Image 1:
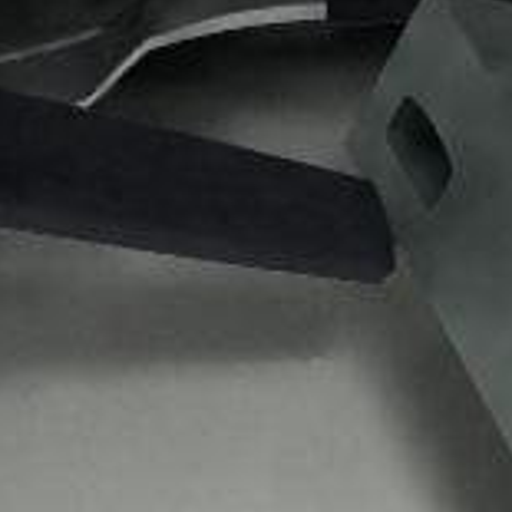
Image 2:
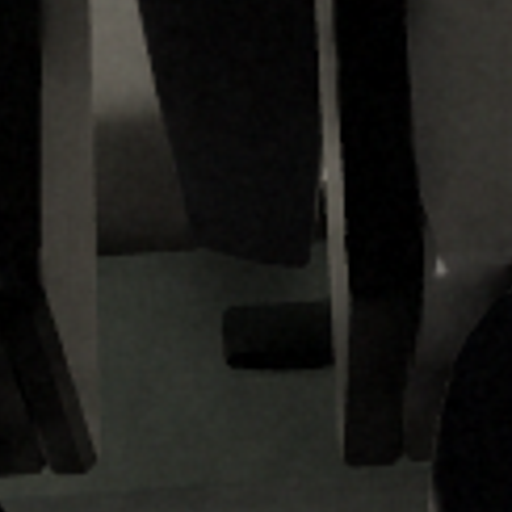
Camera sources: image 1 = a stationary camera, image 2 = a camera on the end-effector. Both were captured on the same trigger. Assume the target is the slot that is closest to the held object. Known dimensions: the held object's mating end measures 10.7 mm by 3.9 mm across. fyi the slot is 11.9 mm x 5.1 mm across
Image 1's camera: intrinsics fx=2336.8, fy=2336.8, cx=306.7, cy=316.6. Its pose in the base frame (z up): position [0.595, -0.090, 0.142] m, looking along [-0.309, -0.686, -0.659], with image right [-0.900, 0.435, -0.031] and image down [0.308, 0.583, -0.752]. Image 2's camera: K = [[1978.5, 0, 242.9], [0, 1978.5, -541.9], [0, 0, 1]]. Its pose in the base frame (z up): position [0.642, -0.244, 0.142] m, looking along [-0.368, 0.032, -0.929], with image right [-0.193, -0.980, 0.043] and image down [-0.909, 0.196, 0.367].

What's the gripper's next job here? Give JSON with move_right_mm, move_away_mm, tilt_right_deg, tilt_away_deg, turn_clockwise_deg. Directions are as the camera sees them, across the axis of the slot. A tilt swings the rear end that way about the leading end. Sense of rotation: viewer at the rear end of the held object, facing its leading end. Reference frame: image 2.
{"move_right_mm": 3.2, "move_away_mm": -6.9, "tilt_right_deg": 0, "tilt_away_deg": 0, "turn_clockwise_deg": -16}
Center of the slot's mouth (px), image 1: [419, 149]
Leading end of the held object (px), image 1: [386, 234]
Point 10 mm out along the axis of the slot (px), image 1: [319, 125]
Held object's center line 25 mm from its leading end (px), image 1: [123, 179]
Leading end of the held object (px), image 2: [253, 244]
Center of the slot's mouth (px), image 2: [297, 335]
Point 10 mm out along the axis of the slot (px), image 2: [297, 295]
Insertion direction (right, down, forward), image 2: [0.03, 0.64, 0.77]
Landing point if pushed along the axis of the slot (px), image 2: [253, 247]
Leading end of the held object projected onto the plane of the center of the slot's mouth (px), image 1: [394, 235]
